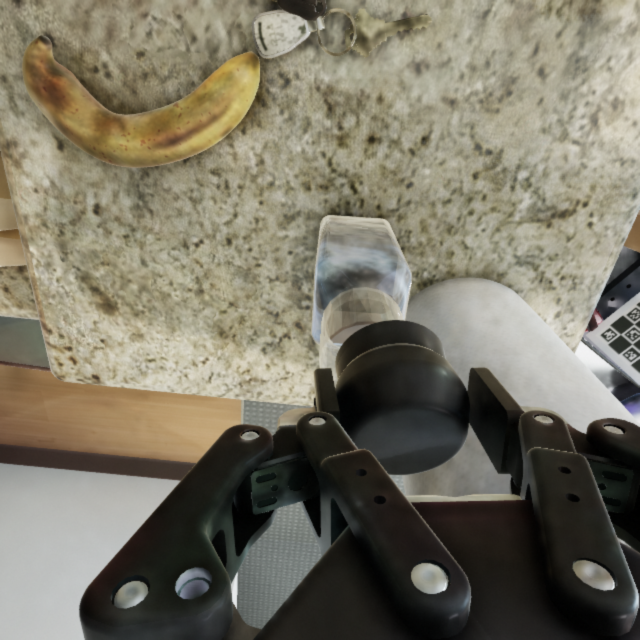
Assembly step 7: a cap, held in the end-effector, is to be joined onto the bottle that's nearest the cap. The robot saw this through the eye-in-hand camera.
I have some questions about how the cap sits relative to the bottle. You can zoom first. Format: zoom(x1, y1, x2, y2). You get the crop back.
zoom(260, 270, 470, 480)
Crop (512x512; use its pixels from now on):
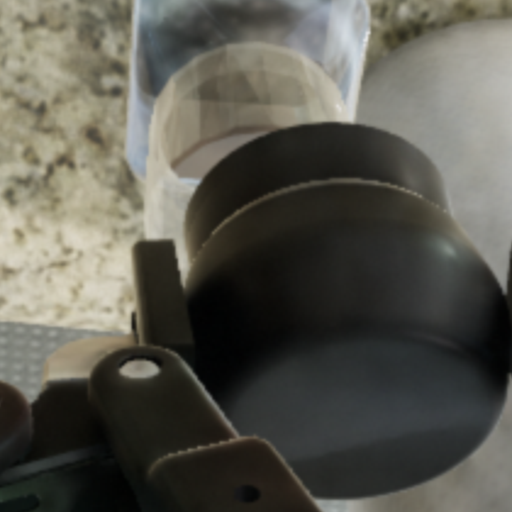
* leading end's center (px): (315, 224)
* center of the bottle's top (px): (260, 232)
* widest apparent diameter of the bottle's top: 229 px
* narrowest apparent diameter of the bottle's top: 189 px
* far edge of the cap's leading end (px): (327, 311)
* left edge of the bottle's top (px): (148, 249)
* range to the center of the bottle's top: 19.6 cm
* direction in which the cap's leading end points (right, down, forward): [-0.02, -0.62, 0.79]
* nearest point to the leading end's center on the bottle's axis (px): (263, 251)
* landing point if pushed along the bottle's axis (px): (311, 206)
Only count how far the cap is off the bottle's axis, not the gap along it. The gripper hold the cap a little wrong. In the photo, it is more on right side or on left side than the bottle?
Right side
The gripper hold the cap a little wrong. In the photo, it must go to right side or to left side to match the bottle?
Left side
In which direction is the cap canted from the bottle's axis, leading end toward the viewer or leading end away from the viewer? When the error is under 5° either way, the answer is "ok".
toward
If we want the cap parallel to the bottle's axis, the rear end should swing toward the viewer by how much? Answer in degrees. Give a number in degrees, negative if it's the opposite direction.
+11
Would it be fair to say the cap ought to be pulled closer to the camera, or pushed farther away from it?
pushed
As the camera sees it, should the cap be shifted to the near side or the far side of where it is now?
the far side
